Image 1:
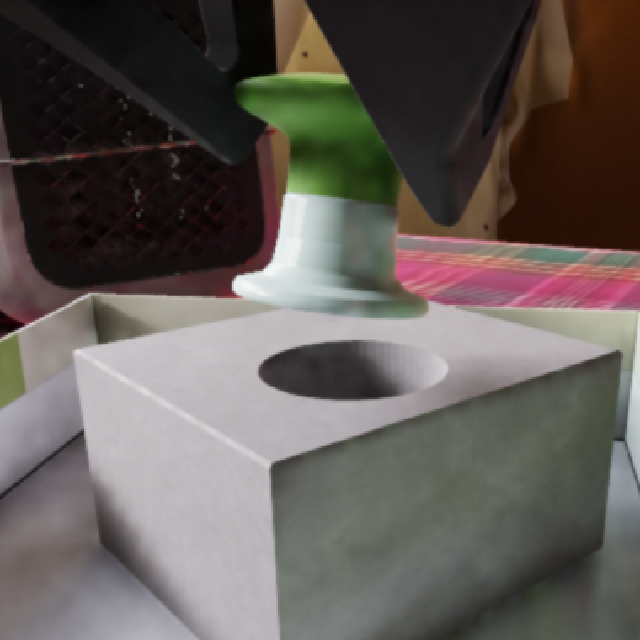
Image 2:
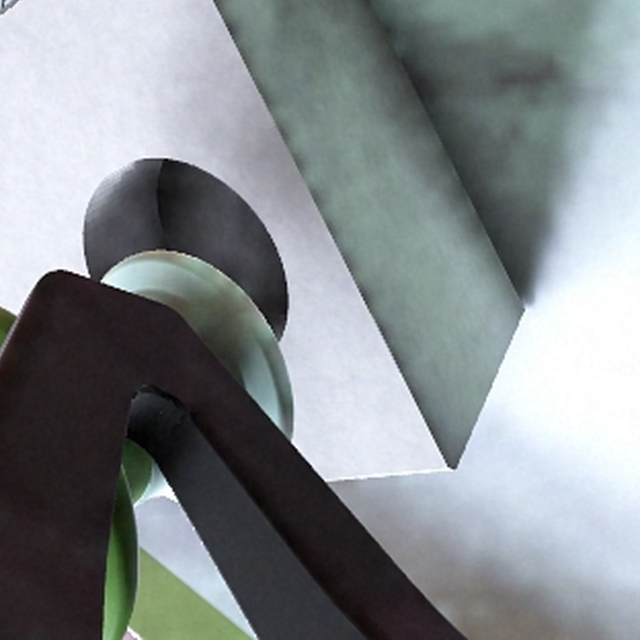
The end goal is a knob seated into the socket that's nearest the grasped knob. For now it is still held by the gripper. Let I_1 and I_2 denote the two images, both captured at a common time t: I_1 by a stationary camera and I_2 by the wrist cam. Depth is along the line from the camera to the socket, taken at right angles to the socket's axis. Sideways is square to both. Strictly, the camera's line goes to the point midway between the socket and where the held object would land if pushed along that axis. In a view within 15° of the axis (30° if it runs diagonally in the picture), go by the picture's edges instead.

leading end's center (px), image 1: (330, 303)
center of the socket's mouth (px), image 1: (353, 367)
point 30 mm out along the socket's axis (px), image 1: (350, 192)
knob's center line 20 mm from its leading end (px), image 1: (345, 173)
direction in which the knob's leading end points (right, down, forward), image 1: [-0.13, 0.97, 0.22]
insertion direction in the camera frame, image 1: [0.01, 0.93, 0.36]
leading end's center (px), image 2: (184, 375)
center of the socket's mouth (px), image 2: (177, 272)
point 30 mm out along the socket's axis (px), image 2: (32, 388)
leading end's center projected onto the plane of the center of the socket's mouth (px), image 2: (239, 321)
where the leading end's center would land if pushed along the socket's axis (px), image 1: (332, 386)

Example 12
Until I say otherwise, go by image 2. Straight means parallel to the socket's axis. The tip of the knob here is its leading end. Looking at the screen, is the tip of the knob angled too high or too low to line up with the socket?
Too low

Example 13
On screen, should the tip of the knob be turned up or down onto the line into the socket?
up

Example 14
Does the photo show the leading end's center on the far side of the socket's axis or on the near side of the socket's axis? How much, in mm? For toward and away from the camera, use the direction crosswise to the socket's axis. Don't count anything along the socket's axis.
near side, 2.7 mm

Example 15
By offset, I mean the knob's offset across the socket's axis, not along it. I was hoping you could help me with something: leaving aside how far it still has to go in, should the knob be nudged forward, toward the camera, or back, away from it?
back
